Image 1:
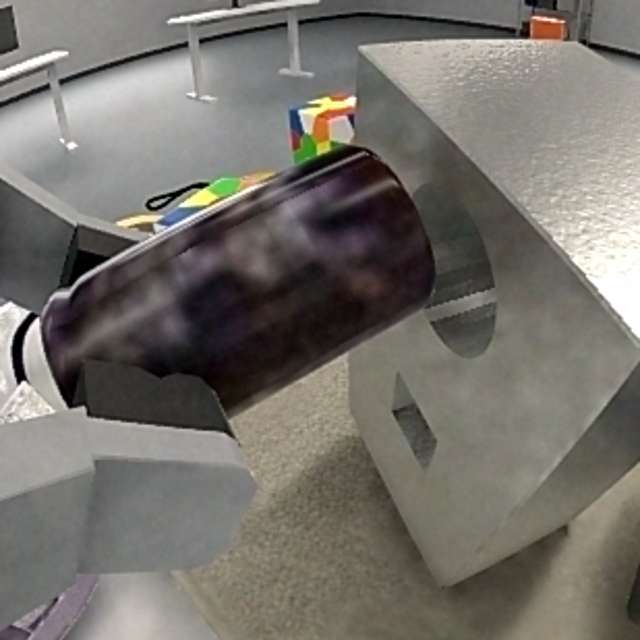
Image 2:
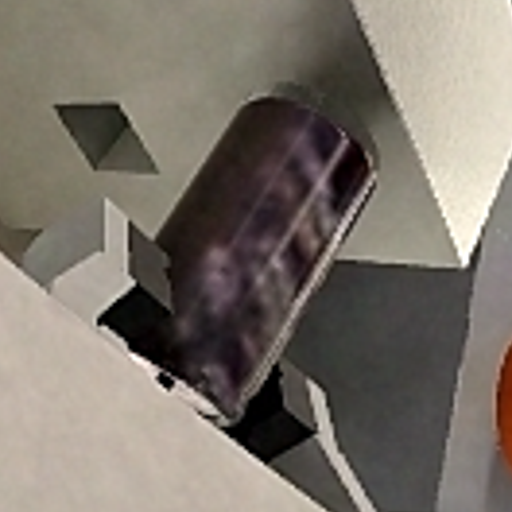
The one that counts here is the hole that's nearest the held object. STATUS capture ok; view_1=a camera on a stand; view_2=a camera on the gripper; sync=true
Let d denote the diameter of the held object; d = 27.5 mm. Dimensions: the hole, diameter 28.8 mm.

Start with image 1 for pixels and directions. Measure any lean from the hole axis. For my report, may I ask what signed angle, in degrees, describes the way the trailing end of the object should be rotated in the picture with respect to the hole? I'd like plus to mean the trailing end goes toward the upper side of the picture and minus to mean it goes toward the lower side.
+12.0°
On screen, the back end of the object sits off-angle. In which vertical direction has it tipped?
Down
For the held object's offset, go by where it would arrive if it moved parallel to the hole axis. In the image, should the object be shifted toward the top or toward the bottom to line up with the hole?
Toward the bottom
